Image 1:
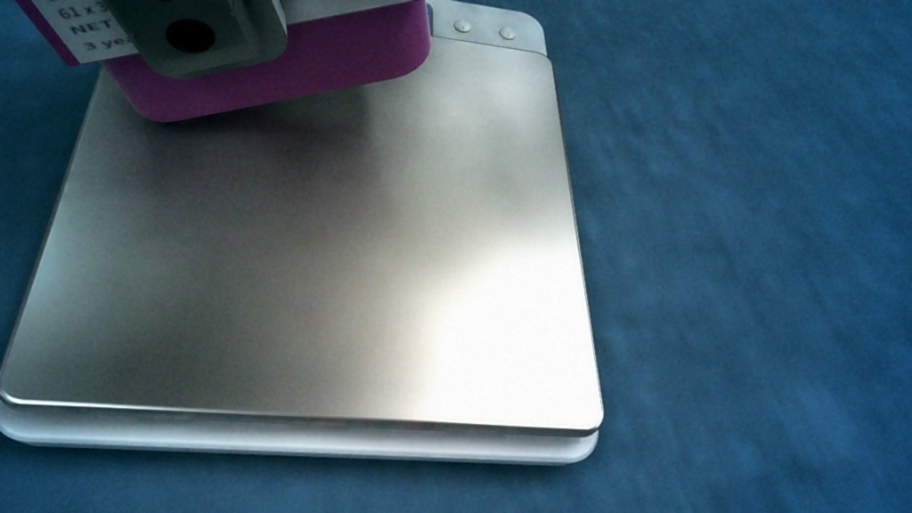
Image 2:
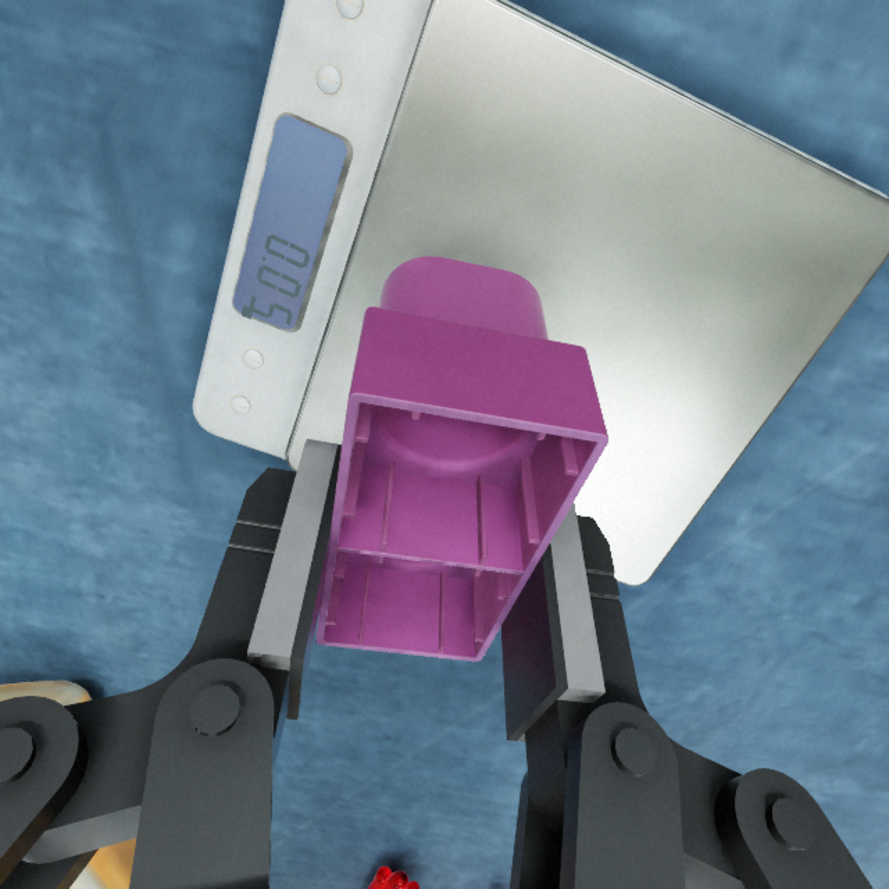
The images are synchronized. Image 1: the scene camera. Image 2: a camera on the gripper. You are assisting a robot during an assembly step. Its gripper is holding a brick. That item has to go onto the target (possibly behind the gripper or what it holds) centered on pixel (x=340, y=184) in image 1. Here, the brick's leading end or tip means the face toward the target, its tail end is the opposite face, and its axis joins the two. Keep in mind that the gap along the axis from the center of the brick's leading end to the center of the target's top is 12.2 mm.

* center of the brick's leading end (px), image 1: (279, 46)
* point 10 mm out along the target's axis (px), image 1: (345, 152)
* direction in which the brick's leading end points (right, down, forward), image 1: [0.06, 0.44, 0.90]
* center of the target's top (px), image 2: (566, 355)
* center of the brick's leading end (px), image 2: (437, 398)
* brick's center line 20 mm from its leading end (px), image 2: (434, 474)
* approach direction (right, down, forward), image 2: [0.01, -0.47, 0.88]
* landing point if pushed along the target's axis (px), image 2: (438, 375)
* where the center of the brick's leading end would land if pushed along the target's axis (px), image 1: (278, 90)
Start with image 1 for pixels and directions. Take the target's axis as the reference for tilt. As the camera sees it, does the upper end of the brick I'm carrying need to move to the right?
Yes
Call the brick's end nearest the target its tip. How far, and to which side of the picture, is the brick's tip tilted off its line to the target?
16° to the right
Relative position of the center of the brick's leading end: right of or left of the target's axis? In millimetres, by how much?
13.8 mm left
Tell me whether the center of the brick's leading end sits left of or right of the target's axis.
left
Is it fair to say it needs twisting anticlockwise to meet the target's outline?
No
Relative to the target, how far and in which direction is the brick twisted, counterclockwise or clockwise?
It's twisted 10° counterclockwise.
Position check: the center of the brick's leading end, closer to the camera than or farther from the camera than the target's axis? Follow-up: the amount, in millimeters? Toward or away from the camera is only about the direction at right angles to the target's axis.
23.6 mm farther
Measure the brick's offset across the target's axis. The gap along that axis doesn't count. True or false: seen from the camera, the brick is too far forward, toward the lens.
False
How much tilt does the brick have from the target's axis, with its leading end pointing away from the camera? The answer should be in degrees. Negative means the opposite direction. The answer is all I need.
+6
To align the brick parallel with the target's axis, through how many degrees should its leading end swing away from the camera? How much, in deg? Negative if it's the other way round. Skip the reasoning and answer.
-6
